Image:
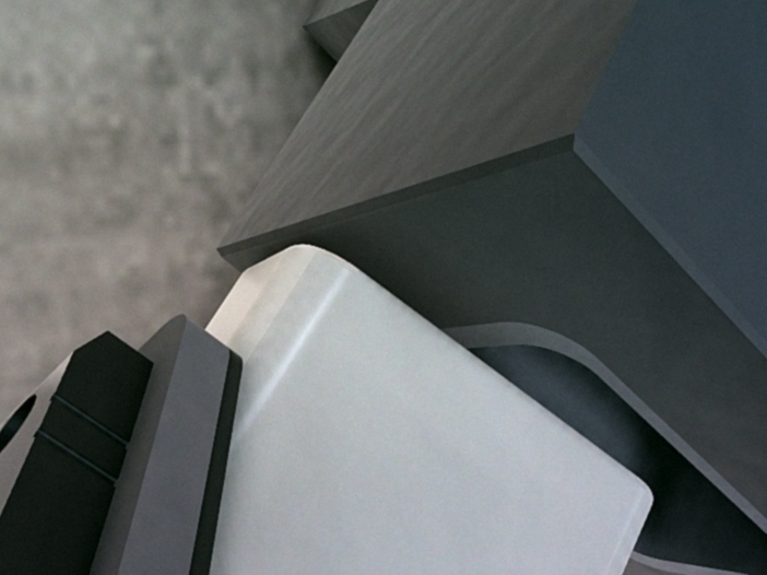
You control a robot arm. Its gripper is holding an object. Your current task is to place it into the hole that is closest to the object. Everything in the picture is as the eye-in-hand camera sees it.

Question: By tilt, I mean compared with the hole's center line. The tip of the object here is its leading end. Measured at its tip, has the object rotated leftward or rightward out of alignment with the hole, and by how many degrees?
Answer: Rightward, 3°
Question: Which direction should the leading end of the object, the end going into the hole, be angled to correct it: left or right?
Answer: left
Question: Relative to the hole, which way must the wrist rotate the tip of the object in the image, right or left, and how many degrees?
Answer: Left, 3 degrees
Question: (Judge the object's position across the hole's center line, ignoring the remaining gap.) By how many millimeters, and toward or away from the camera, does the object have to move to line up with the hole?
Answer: 11 mm away from the camera.
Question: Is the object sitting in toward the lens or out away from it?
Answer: in
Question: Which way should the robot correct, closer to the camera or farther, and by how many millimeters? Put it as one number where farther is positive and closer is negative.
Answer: +11 mm
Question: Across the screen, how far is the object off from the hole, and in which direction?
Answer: 21 mm to the left
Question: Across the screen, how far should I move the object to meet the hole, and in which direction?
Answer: 21 mm to the right
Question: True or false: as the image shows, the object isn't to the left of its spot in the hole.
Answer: False
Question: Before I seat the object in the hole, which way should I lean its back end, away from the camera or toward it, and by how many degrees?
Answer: Toward the camera, by 5 degrees.
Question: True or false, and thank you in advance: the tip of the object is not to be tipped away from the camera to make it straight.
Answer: False
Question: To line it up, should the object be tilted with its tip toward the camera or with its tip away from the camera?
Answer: Tilt it 5° with its tip away from the camera.
